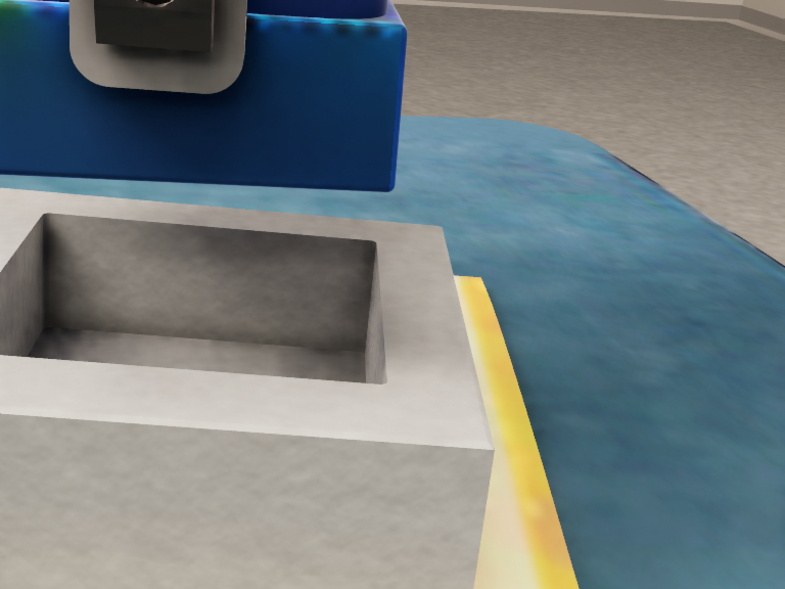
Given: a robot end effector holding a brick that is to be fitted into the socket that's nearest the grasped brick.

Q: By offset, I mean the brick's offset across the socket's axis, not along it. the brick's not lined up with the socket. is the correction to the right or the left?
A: to the right

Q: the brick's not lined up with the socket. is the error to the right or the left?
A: to the left

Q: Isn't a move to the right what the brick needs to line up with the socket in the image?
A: Yes

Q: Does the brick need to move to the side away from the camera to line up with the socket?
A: Yes

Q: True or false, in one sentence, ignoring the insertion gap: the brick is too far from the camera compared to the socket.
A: False, it is not too far from the camera.

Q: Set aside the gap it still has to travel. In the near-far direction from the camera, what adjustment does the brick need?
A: Move it farther from the camera.

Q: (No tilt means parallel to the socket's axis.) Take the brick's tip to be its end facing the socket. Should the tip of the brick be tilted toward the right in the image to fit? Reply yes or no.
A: no

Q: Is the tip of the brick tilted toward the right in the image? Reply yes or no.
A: yes
